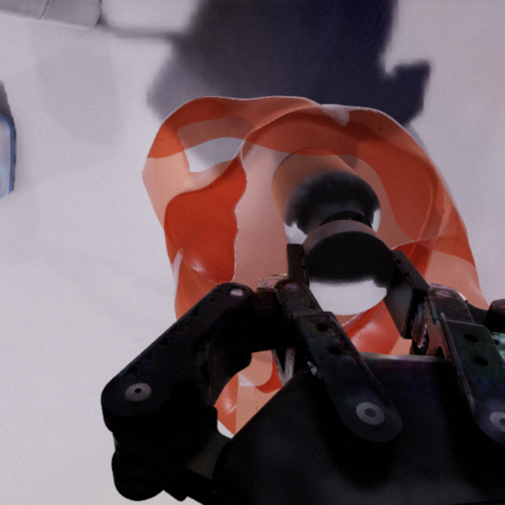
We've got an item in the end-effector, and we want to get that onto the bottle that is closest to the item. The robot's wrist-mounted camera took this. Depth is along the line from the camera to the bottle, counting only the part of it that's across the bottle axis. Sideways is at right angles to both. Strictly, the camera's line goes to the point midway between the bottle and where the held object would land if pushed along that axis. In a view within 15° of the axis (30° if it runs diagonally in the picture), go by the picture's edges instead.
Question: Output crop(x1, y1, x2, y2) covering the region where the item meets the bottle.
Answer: crop(240, 180, 390, 330)
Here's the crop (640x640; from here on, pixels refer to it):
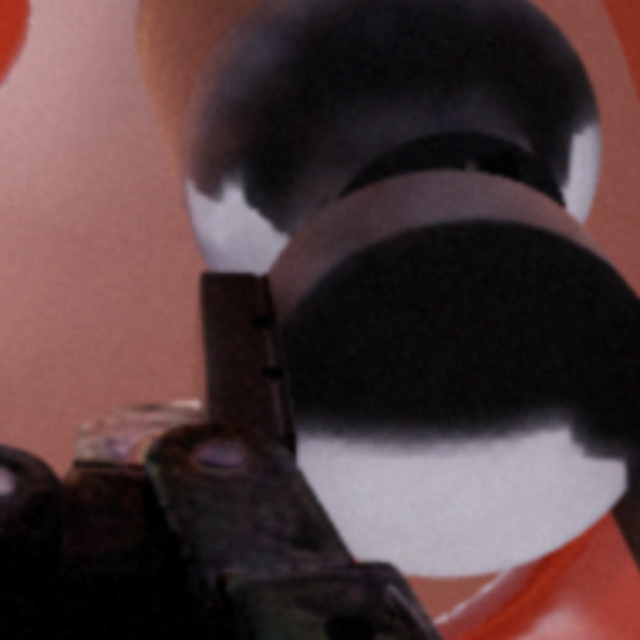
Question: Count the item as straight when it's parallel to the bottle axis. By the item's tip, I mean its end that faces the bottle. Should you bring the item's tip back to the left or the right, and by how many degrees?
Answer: The left, 3°
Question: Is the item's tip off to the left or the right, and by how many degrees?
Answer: The right, 3°
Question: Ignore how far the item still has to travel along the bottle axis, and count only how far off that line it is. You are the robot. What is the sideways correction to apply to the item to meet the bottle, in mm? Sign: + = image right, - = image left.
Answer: +6.5 mm
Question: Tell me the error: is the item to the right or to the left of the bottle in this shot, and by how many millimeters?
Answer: To the left, 6.5 millimeters
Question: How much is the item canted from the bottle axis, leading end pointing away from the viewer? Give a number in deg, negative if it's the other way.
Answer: 7
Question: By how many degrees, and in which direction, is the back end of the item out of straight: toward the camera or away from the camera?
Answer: 7°, toward the camera
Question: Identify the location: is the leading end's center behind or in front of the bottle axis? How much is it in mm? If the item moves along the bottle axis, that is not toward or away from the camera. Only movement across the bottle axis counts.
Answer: 6.0 mm in front
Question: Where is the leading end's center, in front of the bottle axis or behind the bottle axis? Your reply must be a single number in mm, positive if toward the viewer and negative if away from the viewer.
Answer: 6.0
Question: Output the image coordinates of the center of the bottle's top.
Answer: (443, 251)
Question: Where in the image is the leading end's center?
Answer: (432, 346)
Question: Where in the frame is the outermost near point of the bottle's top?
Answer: (384, 152)
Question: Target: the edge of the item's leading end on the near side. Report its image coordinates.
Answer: (342, 198)
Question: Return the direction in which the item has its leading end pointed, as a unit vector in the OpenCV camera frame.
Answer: [0.04, -0.39, 0.92]
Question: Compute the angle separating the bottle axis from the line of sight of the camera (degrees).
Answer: 31
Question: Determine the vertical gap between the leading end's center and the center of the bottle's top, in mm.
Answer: 26.0
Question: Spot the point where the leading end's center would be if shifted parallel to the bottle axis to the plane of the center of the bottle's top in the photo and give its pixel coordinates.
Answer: (373, 242)
